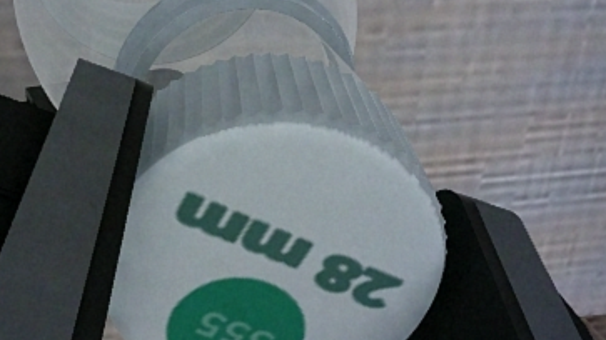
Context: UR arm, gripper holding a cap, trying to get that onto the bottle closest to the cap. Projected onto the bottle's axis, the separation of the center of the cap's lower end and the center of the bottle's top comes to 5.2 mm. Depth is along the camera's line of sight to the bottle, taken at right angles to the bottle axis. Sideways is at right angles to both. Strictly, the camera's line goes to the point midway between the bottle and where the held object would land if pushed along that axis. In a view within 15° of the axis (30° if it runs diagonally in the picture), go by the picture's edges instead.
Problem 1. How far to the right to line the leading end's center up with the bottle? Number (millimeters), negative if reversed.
2.3

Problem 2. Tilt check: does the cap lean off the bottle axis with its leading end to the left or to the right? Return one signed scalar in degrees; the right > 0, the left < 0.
8

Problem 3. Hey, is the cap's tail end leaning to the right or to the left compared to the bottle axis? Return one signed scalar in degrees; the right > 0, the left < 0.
-8

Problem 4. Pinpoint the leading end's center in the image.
(260, 194)

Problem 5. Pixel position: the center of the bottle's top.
(267, 159)

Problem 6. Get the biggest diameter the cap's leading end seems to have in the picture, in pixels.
306

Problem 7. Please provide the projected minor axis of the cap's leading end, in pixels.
259

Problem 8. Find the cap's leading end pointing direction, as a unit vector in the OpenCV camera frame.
[-0.04, -0.44, 0.89]
